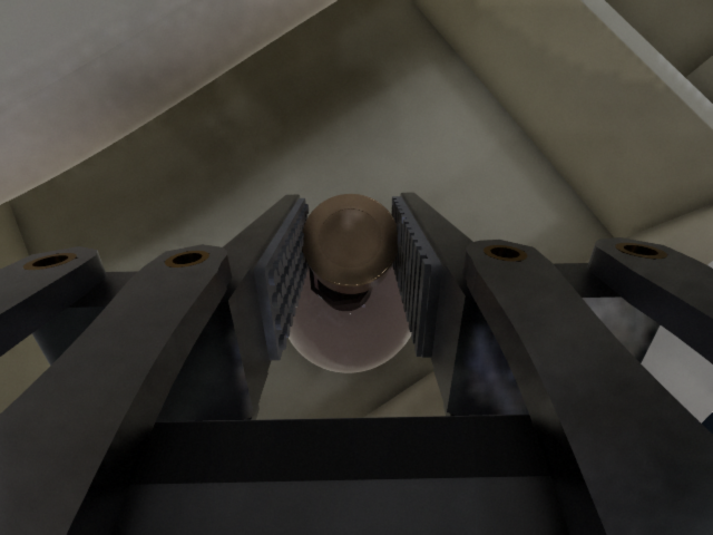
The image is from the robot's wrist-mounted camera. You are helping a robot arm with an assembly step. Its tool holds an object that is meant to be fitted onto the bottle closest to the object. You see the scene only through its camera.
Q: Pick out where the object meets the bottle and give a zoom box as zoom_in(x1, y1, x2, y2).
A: zoom_in(260, 200, 420, 360)
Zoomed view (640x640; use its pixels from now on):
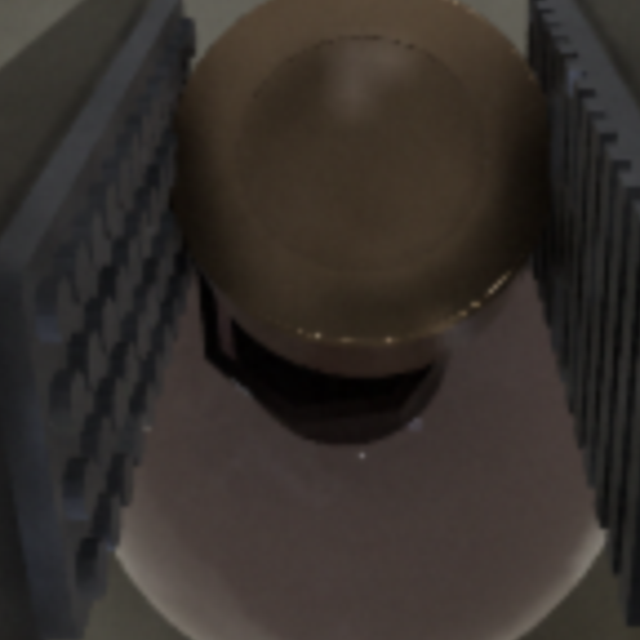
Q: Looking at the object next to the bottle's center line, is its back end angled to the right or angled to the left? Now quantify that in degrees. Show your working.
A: Leading end at (365, 208)
10 mm back along its center line: (363, 171)
If it were straight, that would be at (360, 173)
The difference has a component of 2.6 px to the right
At about 12.92 px/mm, that's 2.6 / 12.92 = 0.2 mm
Its back end leans asin(0.2 / 10) = 1° that way, so its leading end points to the left
Answer: right, 1°
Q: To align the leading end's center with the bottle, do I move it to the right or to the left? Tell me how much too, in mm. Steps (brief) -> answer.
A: Leading end at (365, 208), bottle at (328, 288)
Gap along the axis ≈ 1.9 mm
Pushed straight on, it lands at (366, 214)
Its miss has a component of 37.3 px to the right
Scale that way ≈ 11.61 px/mm
Offset = 37.3 / 11.61 = 3.2 mm
Answer: left, 3.2 mm
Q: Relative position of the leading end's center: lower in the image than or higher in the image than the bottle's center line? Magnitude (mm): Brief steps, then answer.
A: Leading end at (365, 208), bottle at (328, 288)
Gap along the axis ≈ 1.9 mm
Pushed straight on, it lands at (366, 214)
Its miss has a component of 73.9 px toward the top of the picture
Scale that way ≈ 11.28 px/mm
Offset = 73.9 / 11.28 = 6.6 mm
Answer: higher, 6.6 mm
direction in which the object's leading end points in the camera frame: [0.00, 0.24, 0.97]
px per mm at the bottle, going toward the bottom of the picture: 11.4
